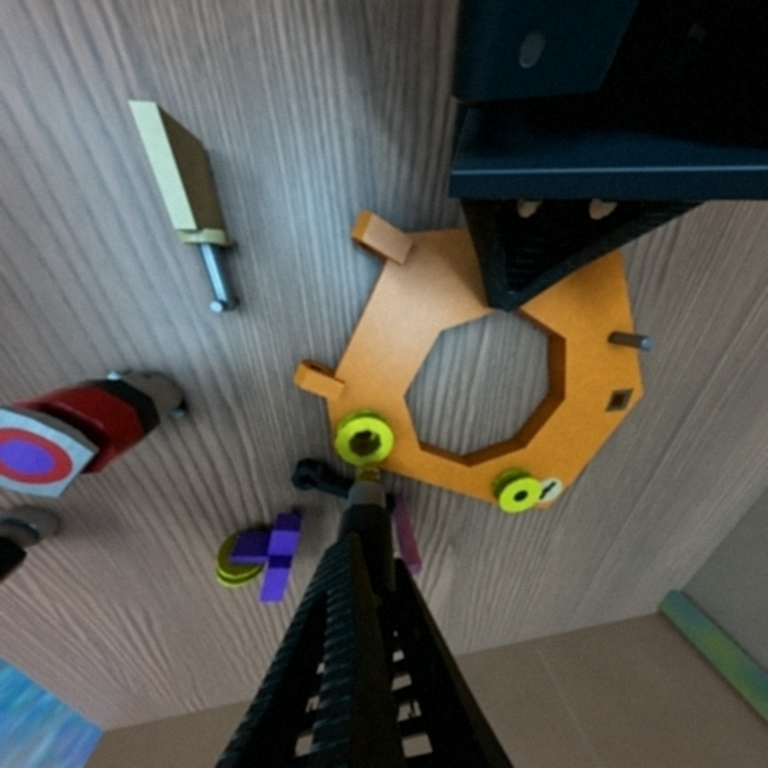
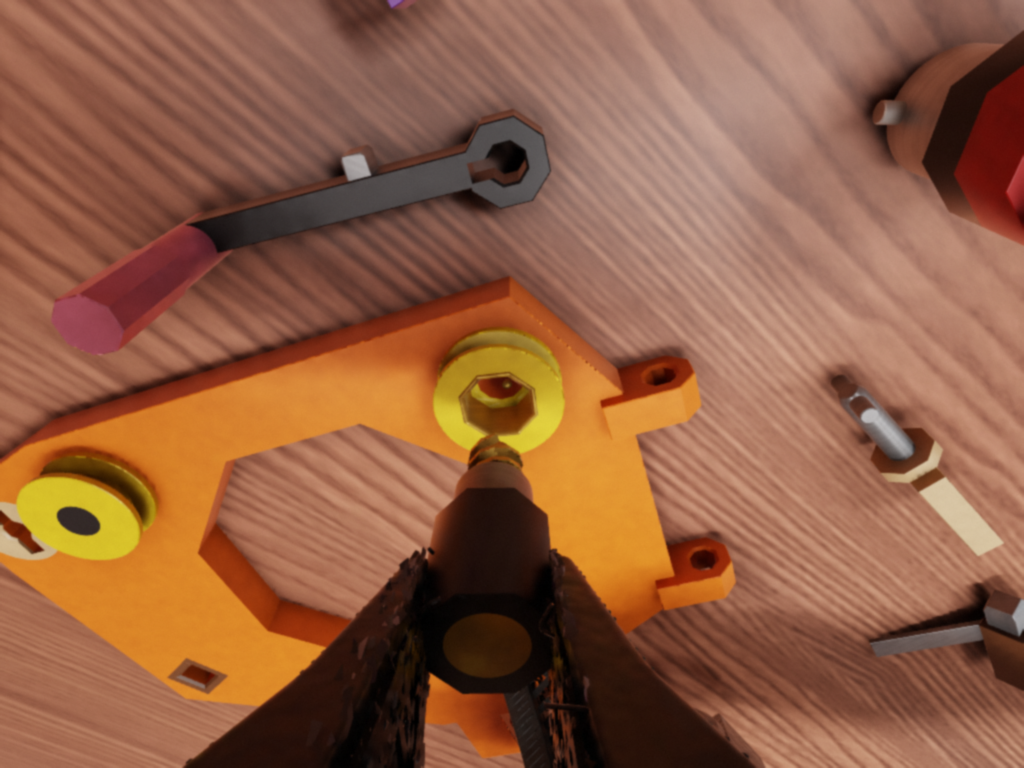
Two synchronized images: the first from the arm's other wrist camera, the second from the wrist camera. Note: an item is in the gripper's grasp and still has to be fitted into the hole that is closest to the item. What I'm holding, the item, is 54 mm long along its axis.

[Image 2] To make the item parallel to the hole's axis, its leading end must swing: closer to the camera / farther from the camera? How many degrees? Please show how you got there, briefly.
If it were straight, the item would be seen about 39° from end-on
It's seen about 31° from end-on
Its tail end leans 39 - 31 = 8° closer to the camera, so its leading end points farther from the camera
Answer: 8° closer
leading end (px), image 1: [368, 466]
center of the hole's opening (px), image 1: [365, 443]
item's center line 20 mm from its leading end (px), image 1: [366, 501]
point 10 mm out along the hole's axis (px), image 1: [366, 454]
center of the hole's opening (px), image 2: [498, 406]
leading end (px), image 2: [495, 455]
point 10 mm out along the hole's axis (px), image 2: [497, 430]
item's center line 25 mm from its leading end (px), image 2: [492, 523]
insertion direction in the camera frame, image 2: [0.00, -0.53, 0.85]
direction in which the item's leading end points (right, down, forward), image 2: [0.00, -0.41, 0.91]
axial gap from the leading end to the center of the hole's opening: 19.2 mm
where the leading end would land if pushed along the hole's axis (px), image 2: [497, 407]
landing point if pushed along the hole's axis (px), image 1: [365, 443]
